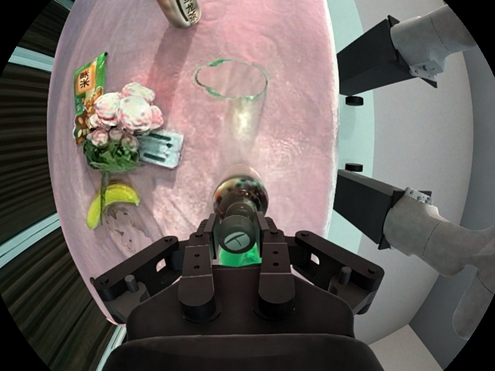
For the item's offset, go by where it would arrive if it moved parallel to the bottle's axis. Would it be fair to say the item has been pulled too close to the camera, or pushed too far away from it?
pushed
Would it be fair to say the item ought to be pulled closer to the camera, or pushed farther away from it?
pulled
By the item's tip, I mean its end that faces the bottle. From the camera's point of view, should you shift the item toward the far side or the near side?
The near side
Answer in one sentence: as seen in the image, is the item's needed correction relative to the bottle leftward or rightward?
Its needed correction is rightward.
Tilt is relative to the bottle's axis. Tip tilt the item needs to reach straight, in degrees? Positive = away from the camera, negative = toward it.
+9°
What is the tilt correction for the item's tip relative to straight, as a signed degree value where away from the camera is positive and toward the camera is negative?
+9°
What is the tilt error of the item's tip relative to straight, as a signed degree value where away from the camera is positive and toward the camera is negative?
-9°
